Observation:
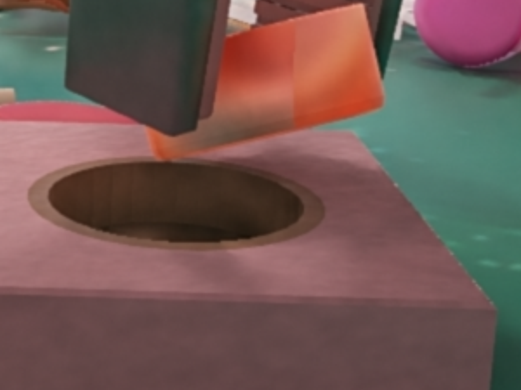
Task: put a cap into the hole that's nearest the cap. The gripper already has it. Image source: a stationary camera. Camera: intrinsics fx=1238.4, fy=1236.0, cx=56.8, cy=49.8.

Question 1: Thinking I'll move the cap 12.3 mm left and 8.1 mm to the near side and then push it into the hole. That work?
Not yet. Swing the cap's tail end 17° right and 15° to the near side, pivoting on its bottom. Then make that move, and slide it straight in.

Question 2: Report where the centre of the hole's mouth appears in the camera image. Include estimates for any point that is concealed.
(173, 197)

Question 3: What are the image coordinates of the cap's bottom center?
(269, 136)

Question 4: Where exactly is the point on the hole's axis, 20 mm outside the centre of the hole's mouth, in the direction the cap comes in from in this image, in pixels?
(180, 50)

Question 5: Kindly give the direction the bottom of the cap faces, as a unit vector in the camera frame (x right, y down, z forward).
[0.23, 0.97, -0.09]

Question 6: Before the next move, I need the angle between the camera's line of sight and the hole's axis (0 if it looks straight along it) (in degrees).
72

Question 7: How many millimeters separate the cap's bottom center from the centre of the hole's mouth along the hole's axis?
7.1 mm

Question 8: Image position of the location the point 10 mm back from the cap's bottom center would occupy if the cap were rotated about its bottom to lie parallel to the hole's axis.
(273, 64)

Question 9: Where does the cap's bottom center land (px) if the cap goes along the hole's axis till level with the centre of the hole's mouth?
(266, 185)
